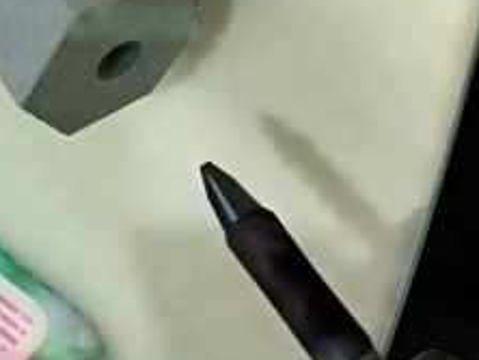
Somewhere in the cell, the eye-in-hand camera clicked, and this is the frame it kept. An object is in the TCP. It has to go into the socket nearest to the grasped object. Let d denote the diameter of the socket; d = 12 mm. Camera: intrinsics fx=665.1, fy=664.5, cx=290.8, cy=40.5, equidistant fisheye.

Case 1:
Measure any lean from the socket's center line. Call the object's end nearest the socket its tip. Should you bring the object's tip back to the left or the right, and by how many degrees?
The left, 5°

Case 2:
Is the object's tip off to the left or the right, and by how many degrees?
The right, 5°

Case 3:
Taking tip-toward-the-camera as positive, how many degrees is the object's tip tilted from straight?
-4 degrees

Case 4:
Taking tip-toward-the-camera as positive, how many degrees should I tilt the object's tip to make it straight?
4 degrees
